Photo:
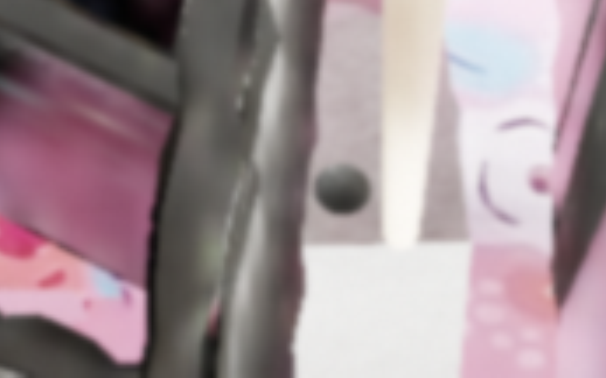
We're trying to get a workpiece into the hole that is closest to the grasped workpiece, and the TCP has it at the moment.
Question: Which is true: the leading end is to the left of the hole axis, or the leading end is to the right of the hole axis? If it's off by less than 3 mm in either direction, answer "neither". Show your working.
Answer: Leading end at (400, 234), hole at (342, 189)
Gap along the axis ≈ 3.2 mm
Pushed straight in, it lands at (399, 246)
Its miss has a component of 58.4 px right
Scale that way ≈ 7.91 px/mm
Offset = 58.4 / 7.91 = 7.4 mm
So: Right

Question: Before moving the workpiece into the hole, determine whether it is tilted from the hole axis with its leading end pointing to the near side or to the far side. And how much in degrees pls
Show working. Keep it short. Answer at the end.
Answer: Leading end at (400, 234)
50 mm back along its center line: (408, 103)
If it were straight, that would be at (409, 1)
The difference has a component of 94.5 px to the near side
At about 8.17 px/mm, that's 94.5 / 8.17 = 11.6 mm
Its rear end leans asin(11.6 / 50) = 13° that way, so its leading end points to the far side
So: Far side, 13 deg

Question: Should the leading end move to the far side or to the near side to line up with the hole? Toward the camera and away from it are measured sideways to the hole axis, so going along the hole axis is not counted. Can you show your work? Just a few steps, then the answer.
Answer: Leading end at (400, 234), hole at (342, 189)
Gap along the axis ≈ 3.2 mm
Pushed straight in, it lands at (399, 246)
Its miss has a component of 54.2 px to the near side
Scale that way ≈ 7.14 px/mm
Offset = 54.2 / 7.14 = 7.6 mm
So: Far side

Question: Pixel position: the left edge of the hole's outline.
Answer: (313, 187)

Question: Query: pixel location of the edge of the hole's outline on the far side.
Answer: (342, 163)

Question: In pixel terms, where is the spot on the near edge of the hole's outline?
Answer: (341, 215)

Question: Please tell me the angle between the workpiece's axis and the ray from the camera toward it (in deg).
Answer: 15 deg

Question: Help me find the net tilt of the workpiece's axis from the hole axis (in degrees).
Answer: 13 deg
